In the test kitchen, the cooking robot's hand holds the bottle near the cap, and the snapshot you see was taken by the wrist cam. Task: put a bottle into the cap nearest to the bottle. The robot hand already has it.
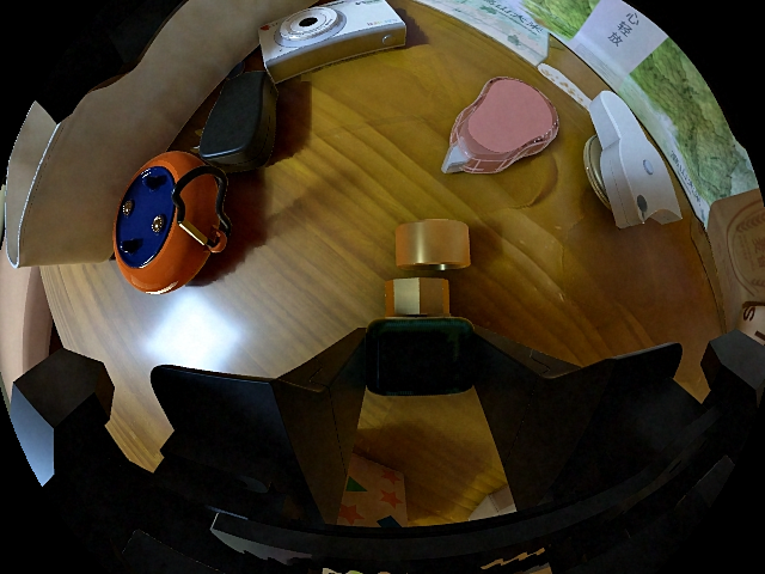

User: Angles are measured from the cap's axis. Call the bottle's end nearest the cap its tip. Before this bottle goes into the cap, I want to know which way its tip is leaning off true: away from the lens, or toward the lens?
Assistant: Away from the lens
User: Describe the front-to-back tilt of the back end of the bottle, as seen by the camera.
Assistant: Leaning toward the camera
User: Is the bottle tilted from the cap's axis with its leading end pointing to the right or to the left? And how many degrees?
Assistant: Right, 0.2°
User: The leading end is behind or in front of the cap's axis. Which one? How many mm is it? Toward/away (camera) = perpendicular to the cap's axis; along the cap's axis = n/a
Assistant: Unclear from this view: somewhere between 20.0 mm in front and 3.0 mm behind. I'd look again from closer, or from another side.
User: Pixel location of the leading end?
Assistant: [417, 280]
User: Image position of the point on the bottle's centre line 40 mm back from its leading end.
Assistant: [417, 379]
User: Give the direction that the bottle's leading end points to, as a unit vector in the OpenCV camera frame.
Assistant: [0.00, -0.99, 0.10]
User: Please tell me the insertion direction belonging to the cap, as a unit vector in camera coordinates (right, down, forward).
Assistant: [-0.02, -1.00, 0.02]
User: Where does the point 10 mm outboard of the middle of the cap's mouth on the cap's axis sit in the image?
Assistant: [434, 291]
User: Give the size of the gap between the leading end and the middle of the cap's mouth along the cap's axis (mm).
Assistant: 5.2 mm
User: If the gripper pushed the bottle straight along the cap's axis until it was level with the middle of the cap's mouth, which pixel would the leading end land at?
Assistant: [416, 267]
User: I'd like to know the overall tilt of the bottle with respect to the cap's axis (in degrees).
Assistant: 4.7°
